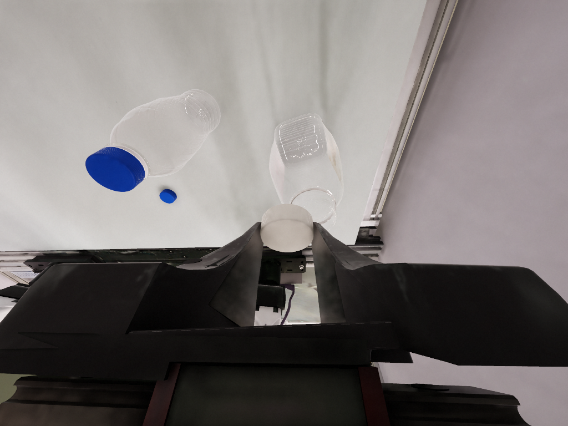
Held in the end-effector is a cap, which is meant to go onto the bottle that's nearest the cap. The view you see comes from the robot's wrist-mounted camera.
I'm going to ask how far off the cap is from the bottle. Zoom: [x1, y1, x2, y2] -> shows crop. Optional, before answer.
[220, 130, 390, 300]
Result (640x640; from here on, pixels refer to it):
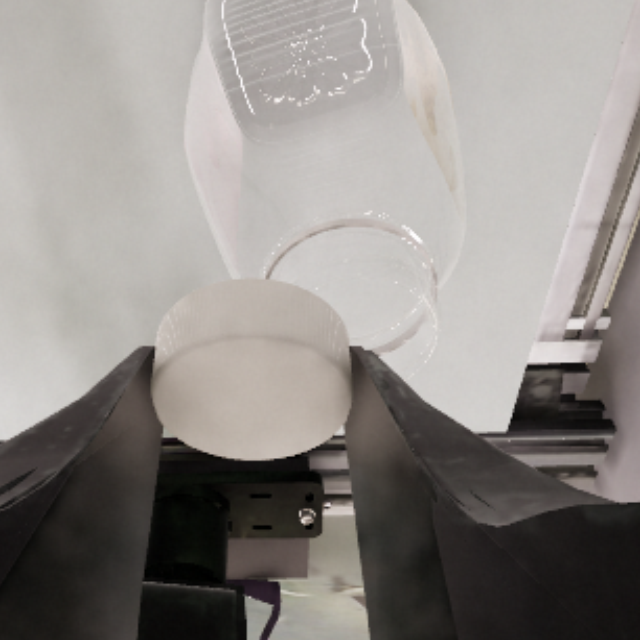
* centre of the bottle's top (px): [356, 340]
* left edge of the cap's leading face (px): [158, 354]
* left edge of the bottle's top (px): [273, 346]
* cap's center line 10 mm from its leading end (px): [251, 383]
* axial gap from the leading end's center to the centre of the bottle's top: 3 mm
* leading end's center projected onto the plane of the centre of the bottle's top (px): [252, 340]

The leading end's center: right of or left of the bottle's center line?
left

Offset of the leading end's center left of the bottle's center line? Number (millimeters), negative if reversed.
+23

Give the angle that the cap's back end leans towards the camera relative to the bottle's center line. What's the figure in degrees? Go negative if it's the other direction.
-5.4

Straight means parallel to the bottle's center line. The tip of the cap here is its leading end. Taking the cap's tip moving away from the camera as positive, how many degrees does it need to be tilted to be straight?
5.4°

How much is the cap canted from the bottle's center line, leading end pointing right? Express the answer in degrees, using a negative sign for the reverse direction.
+1.3
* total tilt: 5.5 deg
